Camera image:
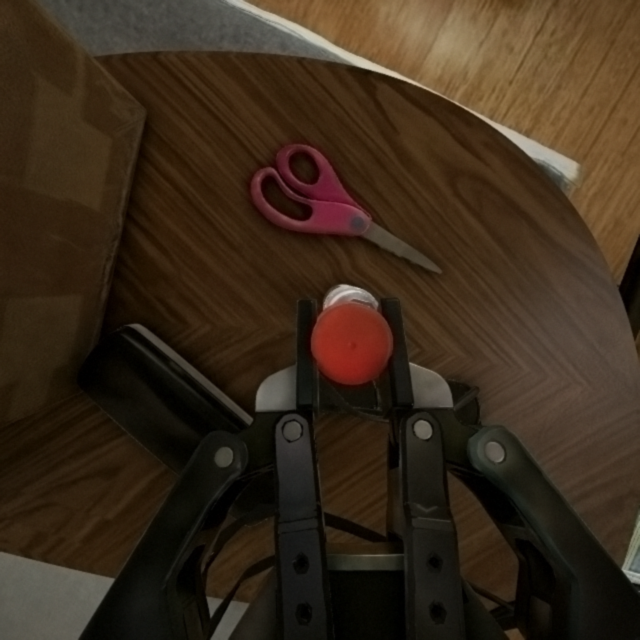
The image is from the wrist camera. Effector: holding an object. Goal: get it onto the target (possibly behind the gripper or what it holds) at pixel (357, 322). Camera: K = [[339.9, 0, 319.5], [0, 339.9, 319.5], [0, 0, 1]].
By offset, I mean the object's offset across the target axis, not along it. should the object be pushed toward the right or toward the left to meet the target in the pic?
toward the right
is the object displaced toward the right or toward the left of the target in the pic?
toward the left
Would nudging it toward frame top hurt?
No
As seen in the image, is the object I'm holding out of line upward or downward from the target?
downward
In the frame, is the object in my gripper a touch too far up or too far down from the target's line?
down
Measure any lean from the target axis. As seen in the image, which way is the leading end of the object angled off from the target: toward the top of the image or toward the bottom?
bottom
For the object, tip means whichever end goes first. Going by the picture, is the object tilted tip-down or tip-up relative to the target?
tip-down
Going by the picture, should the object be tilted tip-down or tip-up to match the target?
tip-up
